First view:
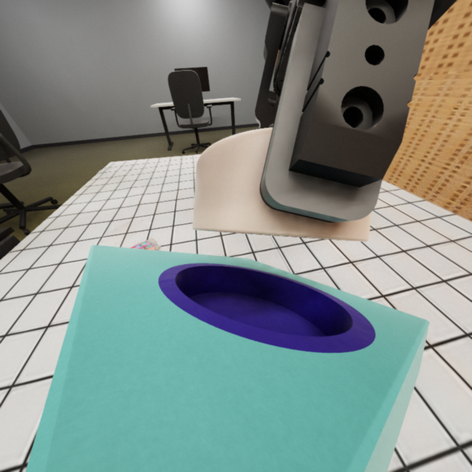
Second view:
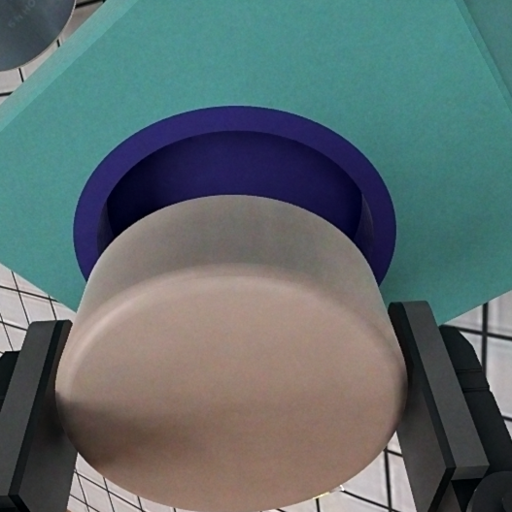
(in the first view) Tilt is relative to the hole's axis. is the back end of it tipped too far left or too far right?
left
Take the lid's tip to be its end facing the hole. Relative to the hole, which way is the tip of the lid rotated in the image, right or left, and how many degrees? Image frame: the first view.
Right, 7 degrees
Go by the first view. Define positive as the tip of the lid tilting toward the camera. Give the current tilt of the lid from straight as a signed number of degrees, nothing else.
-2
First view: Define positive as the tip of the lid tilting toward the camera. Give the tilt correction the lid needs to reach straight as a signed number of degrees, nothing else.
2
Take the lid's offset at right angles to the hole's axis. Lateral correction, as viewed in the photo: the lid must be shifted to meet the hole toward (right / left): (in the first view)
Left
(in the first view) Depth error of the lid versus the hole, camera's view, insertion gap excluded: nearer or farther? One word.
nearer
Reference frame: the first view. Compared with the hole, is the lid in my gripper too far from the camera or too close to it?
It's too close to the camera.
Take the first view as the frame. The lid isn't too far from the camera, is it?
No, it isn't.
